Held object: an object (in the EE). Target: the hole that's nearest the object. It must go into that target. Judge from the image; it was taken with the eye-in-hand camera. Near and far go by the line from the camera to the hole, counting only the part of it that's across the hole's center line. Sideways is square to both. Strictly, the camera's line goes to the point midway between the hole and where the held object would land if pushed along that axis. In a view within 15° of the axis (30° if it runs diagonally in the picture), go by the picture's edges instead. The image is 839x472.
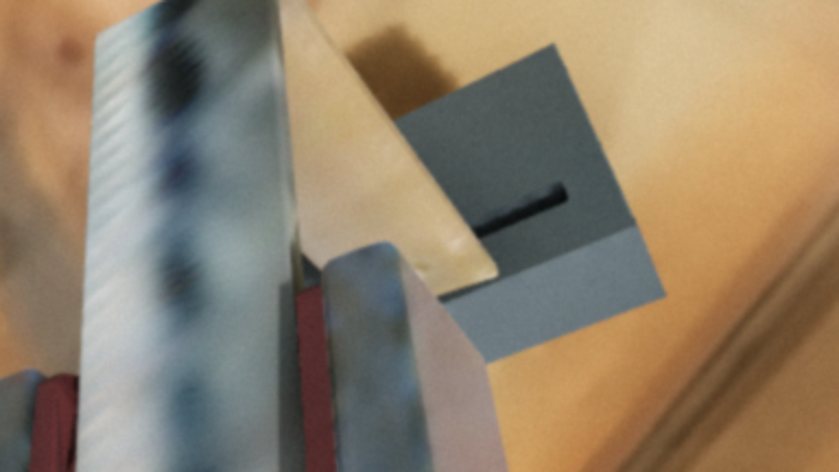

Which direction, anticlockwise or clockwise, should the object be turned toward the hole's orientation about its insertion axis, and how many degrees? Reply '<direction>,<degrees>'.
anticlockwise,6

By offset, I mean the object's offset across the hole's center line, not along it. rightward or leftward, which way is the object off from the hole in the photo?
leftward

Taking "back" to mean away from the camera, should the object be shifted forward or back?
back

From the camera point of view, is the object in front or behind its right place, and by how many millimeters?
In front, 8.7 mm
